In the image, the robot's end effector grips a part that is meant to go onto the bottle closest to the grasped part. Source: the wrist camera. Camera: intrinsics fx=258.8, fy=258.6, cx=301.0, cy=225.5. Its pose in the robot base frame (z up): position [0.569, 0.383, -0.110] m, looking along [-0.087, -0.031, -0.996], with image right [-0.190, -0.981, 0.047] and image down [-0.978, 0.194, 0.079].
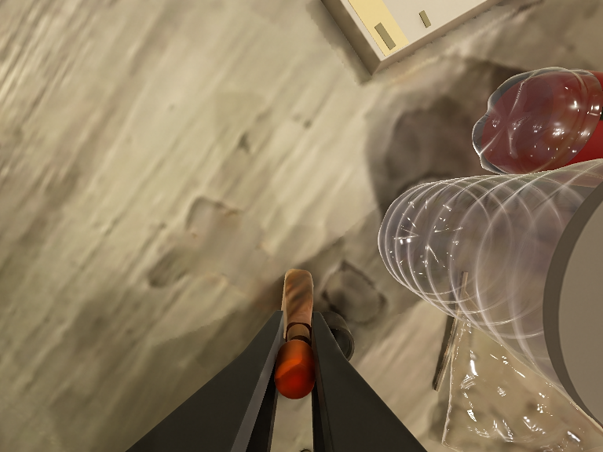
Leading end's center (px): [295, 356]
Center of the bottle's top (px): [299, 346]
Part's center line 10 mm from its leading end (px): [295, 374]
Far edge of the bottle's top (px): [300, 358]
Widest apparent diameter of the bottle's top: 24 px
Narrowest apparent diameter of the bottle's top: 23 px
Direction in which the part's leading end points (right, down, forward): [0.00, -0.02, 1.00]
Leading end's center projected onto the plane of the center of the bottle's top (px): [295, 338]
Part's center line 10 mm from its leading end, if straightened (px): [296, 375]
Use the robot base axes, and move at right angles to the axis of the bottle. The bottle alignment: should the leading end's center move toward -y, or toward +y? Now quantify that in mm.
-y, 1.0 mm
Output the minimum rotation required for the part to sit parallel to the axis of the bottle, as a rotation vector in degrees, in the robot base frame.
[2, -4, 0]
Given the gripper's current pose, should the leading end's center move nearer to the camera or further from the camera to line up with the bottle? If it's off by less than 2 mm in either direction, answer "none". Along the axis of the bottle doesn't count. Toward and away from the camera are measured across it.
Further
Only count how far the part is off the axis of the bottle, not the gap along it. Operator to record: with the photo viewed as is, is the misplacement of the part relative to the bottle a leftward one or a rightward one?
Leftward
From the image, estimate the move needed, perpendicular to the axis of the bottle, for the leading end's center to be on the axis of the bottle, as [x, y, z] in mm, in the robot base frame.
[-3.5, -1.0, 0.0]
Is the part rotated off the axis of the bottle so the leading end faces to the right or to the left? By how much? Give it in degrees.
Right, 3 degrees
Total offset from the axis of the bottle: 3.6 mm
